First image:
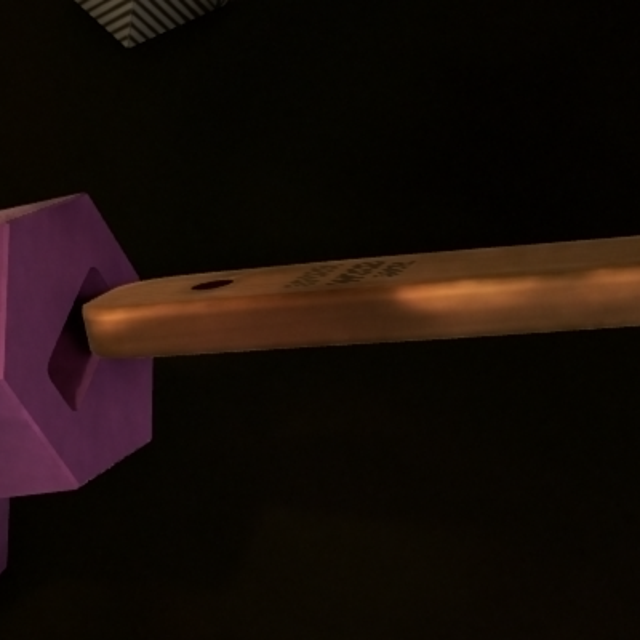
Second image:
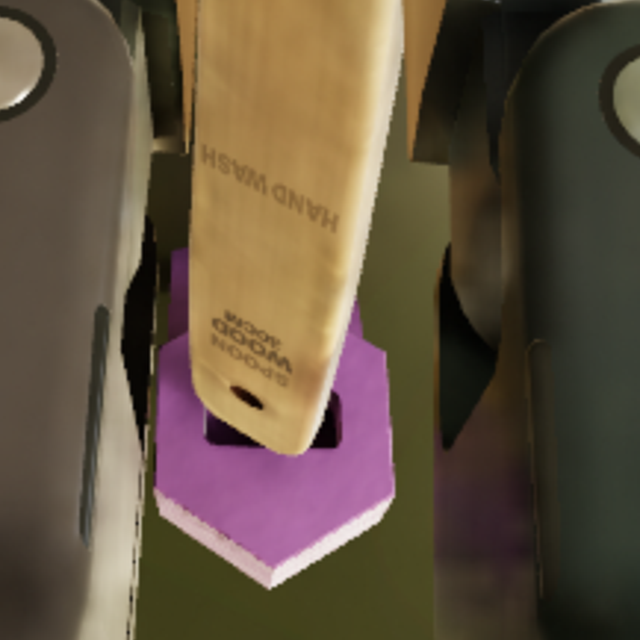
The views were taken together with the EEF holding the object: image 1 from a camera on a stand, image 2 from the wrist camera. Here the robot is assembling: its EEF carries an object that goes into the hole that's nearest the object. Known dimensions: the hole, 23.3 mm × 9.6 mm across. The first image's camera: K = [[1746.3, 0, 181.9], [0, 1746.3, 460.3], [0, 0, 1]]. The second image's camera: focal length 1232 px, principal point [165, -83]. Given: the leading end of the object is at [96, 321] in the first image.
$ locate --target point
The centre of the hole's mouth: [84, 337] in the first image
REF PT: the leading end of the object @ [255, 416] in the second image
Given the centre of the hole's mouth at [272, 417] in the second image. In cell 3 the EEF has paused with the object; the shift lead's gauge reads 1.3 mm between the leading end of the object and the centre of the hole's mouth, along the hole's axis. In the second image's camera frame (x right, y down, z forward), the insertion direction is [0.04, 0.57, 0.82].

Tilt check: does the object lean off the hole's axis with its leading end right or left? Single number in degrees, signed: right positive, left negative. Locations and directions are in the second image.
-0.6
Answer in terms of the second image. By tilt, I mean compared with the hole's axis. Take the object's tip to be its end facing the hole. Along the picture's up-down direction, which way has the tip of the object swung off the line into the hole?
Downward
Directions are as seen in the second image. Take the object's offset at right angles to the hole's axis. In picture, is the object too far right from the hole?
No
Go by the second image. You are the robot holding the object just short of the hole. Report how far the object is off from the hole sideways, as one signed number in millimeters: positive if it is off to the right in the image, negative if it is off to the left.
-3 mm
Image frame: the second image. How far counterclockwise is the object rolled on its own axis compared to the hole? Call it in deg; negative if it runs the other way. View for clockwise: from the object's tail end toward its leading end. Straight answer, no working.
-29.3
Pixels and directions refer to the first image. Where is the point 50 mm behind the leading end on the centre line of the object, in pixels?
[417, 288]
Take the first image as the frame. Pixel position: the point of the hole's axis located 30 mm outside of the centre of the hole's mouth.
[264, 307]
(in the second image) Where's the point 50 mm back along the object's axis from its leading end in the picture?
[264, 304]
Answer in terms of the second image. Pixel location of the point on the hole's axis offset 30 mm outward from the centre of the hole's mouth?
[278, 371]
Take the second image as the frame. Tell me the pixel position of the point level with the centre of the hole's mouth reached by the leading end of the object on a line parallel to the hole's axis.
[255, 418]
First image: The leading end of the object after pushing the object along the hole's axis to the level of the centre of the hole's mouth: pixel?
[89, 322]
